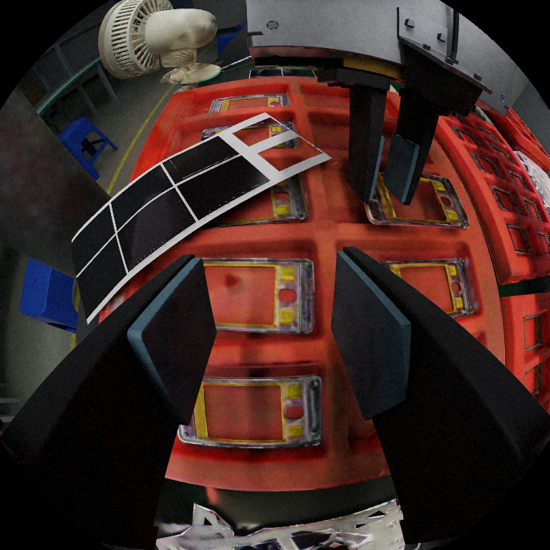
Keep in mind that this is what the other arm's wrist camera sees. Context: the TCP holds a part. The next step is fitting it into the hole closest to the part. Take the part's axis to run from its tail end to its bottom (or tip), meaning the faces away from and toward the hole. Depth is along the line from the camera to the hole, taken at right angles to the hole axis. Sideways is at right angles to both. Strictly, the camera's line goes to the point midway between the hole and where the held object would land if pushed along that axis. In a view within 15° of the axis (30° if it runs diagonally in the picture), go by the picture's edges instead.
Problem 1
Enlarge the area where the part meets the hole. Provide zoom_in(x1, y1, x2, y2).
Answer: zoom_in(260, 20, 530, 290)
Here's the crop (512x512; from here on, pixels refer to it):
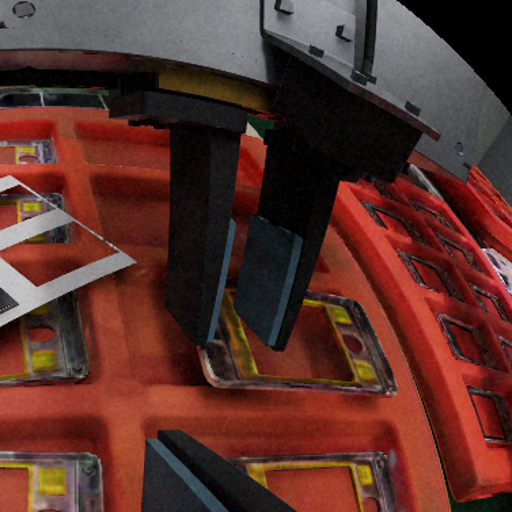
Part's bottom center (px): (297, 339)
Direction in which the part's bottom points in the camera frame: [0.01, 0.29, 0.96]
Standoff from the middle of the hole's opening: 15 mm
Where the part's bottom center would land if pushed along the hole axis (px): (280, 359)
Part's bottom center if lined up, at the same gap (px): (277, 303)

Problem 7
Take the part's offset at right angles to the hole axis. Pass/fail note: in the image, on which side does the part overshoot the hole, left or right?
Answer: Right

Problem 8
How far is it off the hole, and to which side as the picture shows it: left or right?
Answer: 15 mm to the right

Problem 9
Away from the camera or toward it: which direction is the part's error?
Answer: Toward the camera.

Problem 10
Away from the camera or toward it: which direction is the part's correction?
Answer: Away from the camera.

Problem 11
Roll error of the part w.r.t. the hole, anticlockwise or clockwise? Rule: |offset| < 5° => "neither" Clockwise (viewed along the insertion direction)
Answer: neither
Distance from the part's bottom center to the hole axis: 18 mm
